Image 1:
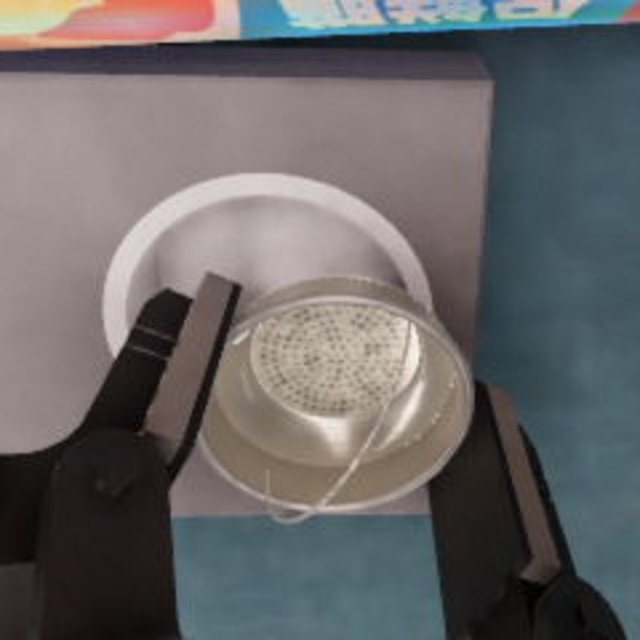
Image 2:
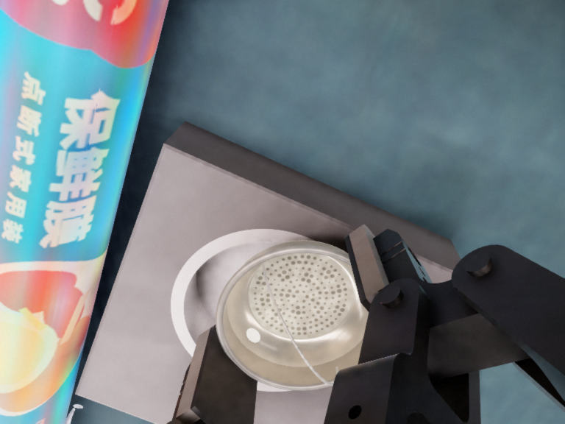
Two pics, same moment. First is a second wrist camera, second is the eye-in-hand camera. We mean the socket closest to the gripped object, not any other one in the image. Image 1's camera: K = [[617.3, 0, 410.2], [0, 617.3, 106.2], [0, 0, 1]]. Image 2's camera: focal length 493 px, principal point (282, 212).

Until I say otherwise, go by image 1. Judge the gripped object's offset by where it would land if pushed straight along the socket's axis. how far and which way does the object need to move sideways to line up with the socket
14 mm left

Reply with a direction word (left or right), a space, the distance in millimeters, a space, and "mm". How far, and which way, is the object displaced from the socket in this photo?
right 14 mm

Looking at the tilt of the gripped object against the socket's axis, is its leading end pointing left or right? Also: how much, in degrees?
3 degrees left

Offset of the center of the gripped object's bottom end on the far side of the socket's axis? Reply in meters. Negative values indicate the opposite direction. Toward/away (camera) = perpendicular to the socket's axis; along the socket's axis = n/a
0.003

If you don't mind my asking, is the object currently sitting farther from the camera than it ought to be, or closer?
farther

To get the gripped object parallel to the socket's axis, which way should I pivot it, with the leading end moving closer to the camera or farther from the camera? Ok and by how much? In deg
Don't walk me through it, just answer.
2 degrees farther

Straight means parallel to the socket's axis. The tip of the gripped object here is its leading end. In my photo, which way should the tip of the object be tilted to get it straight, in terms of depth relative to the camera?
Away from the camera

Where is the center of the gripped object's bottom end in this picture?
(336, 353)

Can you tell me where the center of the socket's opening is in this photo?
(270, 324)

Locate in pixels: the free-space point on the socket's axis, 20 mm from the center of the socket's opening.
(249, 397)

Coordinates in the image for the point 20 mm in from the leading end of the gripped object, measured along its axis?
(333, 436)

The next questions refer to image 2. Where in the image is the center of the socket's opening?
(267, 316)

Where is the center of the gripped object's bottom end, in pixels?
(300, 296)

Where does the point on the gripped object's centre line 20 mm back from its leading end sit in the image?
(303, 334)

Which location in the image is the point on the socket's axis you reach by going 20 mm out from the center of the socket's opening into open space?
(261, 357)

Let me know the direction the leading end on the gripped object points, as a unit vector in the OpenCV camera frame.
[0.00, -0.40, 0.92]

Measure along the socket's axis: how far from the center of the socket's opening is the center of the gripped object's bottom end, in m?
0.001 m

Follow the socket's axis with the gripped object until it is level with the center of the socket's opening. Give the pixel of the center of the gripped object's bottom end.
(300, 293)

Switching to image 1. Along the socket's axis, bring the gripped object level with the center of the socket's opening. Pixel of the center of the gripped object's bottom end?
(337, 348)
